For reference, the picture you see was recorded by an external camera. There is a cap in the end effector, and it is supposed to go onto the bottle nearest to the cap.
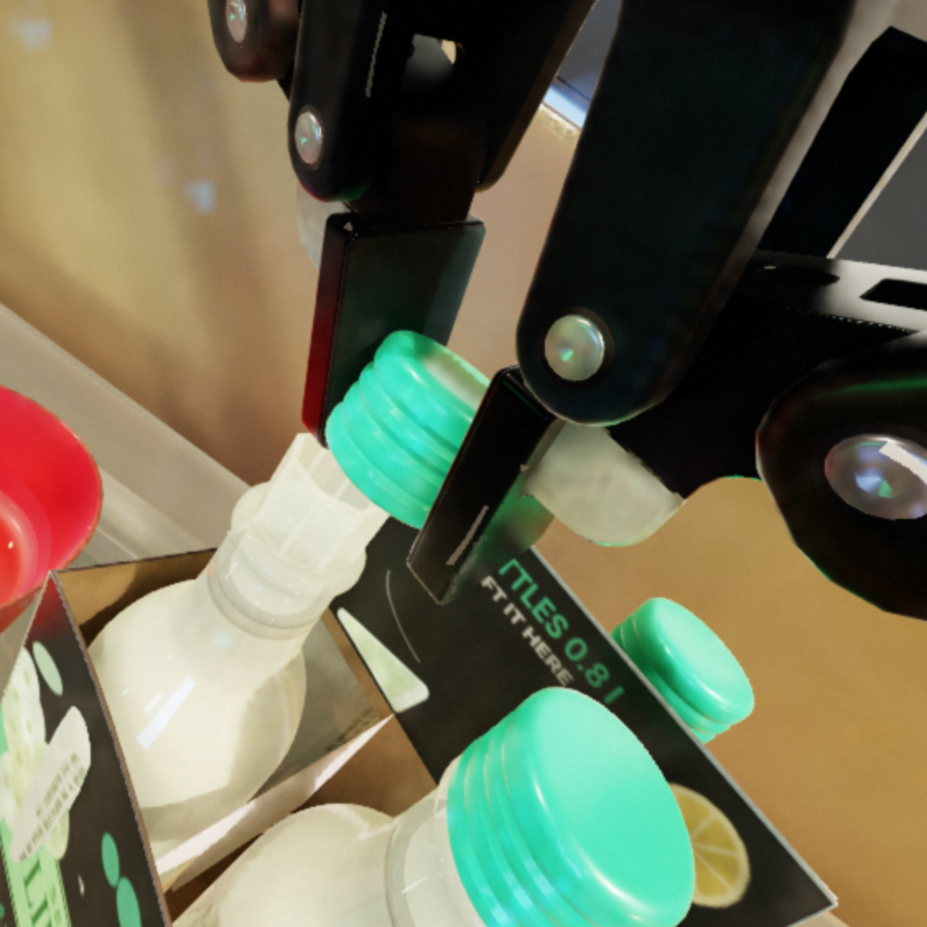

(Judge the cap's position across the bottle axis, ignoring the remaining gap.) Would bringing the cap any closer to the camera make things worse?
Yes
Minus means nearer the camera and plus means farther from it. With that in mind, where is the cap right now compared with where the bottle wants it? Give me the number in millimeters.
-6 mm
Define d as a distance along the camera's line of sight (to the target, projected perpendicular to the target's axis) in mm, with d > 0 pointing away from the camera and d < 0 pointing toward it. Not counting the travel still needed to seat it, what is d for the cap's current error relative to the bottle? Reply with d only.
-6
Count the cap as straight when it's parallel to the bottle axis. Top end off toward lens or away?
away
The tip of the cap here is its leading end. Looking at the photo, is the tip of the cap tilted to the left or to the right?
To the left.
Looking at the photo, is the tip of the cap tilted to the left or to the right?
To the left.
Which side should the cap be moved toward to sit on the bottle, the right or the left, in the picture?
left
